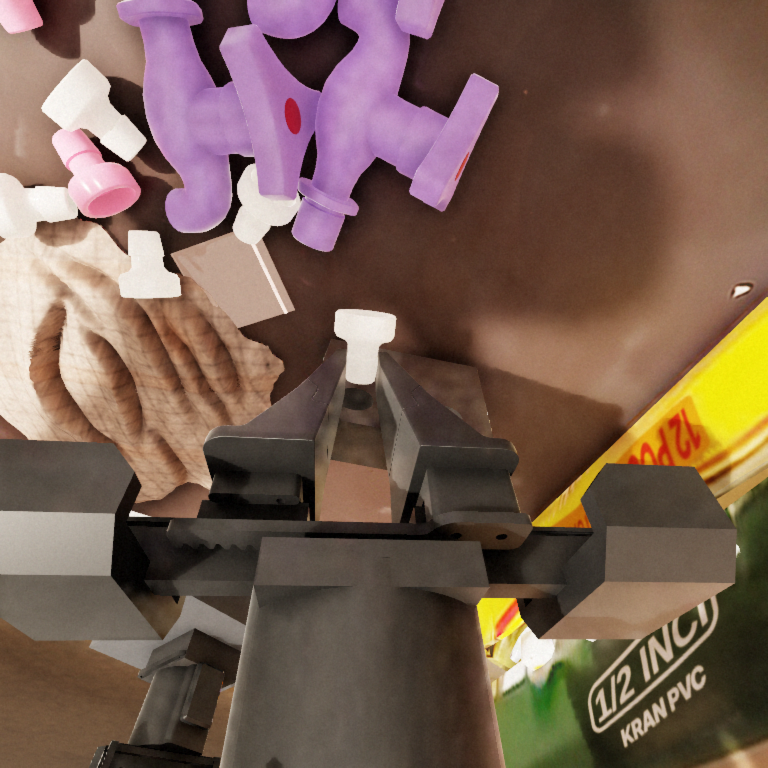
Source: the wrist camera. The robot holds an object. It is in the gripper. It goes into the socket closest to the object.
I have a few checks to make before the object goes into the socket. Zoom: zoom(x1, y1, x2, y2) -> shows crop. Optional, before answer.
zoom(270, 250, 440, 420)
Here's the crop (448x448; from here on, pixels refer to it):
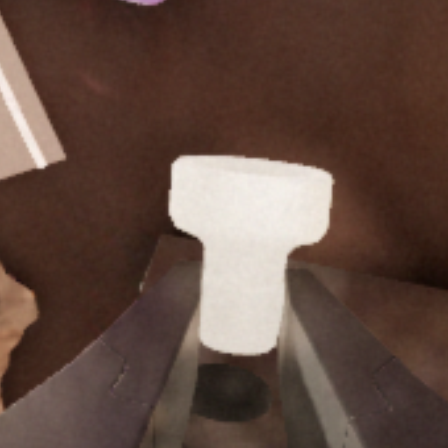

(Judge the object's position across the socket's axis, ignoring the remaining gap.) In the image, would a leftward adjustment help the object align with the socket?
Yes

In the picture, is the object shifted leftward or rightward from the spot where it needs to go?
It's shifted rightward.

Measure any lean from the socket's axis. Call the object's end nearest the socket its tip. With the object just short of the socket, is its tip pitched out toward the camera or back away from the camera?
Out toward the camera

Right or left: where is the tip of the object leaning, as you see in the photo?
right

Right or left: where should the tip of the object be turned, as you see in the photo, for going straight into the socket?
left
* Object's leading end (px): (237, 344)
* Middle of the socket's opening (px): (223, 391)
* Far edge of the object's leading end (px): (240, 334)
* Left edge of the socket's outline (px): (173, 382)
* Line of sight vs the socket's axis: 55 degrees
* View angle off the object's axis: 74 degrees
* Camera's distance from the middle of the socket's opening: 18.4 cm
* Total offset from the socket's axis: 0.9 mm
